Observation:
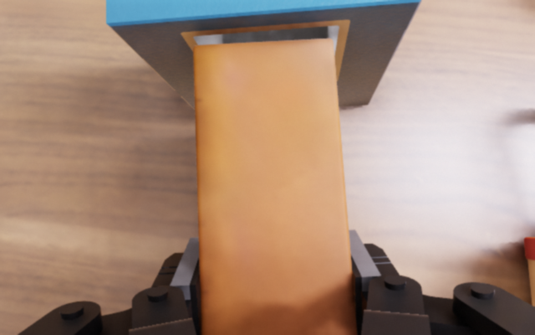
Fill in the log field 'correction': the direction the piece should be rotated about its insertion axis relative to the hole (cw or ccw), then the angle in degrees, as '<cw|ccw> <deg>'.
ccw 5

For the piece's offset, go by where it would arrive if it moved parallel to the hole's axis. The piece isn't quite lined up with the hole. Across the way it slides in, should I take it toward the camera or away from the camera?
away

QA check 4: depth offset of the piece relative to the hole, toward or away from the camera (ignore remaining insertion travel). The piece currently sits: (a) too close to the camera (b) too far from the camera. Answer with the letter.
a

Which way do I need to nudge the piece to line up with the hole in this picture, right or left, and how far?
Right, 2.9 mm

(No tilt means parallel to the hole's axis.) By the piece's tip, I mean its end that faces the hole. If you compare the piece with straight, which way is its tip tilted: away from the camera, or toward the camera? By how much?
Away from the camera, 3 degrees
